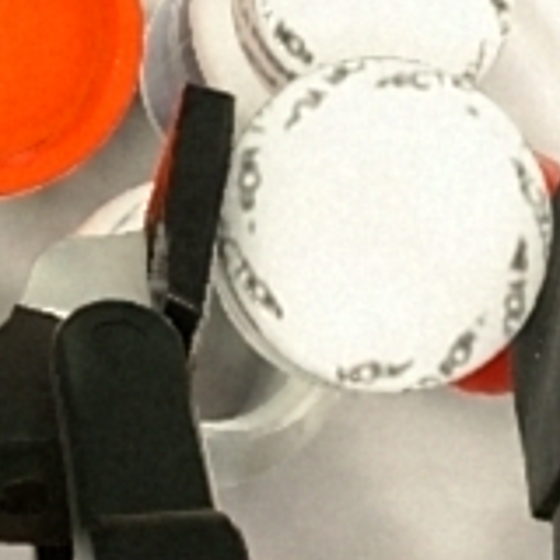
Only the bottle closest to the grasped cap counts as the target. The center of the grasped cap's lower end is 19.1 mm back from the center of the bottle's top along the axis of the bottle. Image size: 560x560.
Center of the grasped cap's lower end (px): (359, 240)
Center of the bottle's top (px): (235, 325)
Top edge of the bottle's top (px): (236, 209)
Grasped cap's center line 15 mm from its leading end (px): (385, 224)
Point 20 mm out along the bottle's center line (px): (272, 318)
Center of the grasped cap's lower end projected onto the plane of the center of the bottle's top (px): (317, 253)
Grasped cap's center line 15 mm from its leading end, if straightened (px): (398, 228)
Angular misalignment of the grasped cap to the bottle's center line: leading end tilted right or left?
Right
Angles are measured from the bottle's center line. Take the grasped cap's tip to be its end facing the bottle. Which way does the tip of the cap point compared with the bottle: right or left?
Right
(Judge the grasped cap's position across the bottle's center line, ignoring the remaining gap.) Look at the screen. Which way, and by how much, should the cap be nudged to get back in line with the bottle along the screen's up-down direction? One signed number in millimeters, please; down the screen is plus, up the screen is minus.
+9.9 mm
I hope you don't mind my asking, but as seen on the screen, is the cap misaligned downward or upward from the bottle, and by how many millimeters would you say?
Upward, 9.9 mm
